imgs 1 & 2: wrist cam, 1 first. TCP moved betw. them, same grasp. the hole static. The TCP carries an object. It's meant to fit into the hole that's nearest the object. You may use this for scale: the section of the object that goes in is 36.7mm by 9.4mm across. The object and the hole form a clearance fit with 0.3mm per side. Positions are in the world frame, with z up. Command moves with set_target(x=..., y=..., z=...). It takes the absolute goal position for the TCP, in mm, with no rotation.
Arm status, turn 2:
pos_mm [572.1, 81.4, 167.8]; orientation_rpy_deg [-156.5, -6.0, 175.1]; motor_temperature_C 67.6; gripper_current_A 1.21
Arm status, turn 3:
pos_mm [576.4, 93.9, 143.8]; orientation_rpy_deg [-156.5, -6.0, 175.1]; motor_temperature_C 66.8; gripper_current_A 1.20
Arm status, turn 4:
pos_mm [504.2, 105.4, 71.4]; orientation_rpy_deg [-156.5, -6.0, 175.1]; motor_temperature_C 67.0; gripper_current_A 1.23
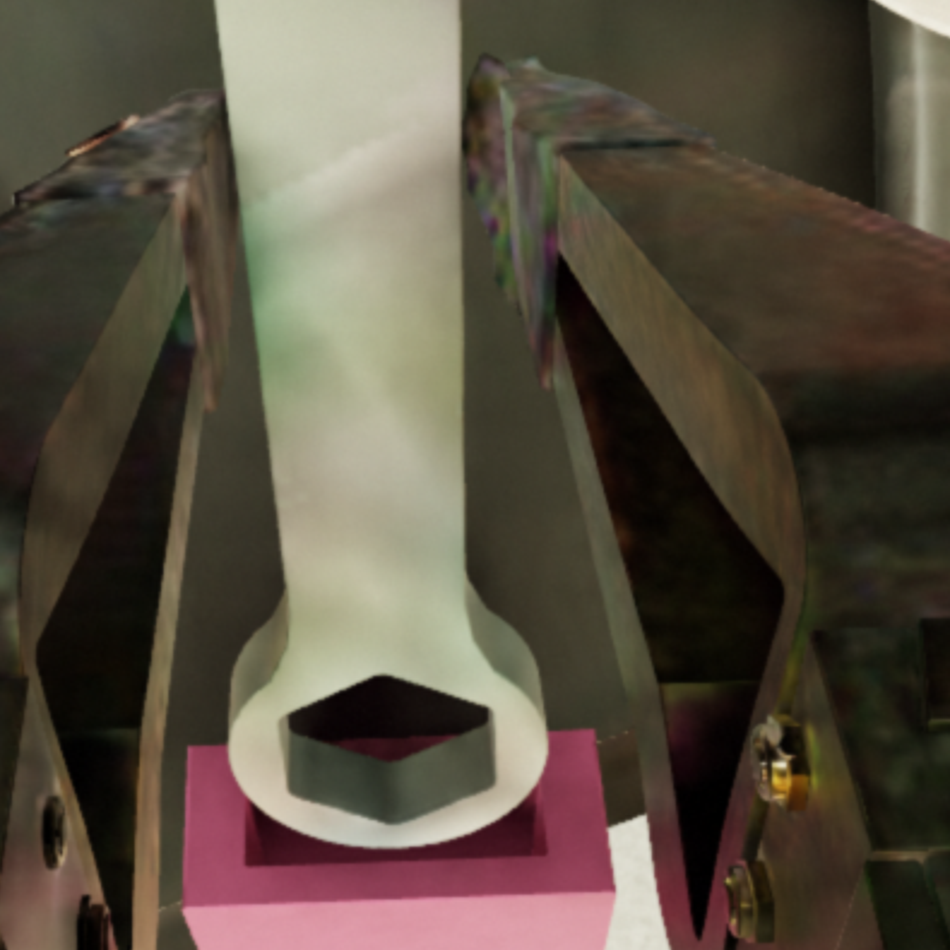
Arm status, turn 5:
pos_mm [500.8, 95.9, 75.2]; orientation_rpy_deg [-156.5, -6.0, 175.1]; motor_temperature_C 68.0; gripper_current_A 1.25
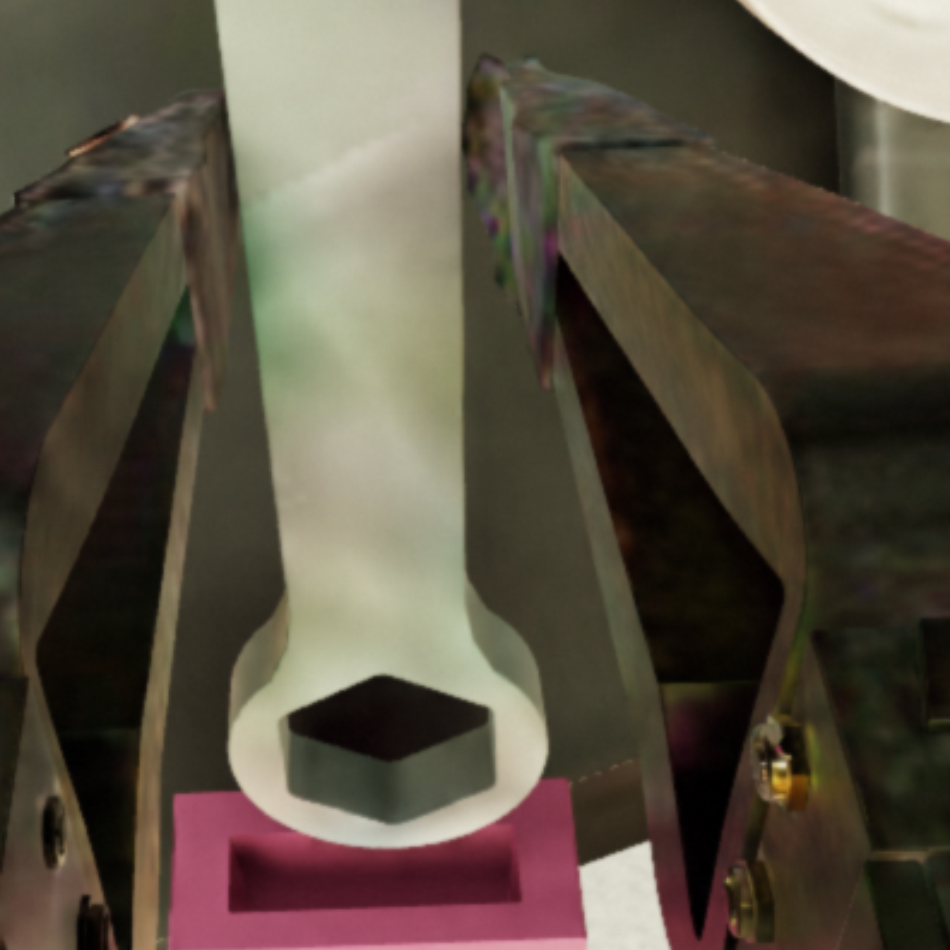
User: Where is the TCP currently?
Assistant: [500.8, 95.9, 75.2]
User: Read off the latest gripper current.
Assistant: 1.25 A
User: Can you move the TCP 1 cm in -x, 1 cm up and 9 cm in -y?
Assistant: set_target(x=490.8, y=5.9, z=85.2)
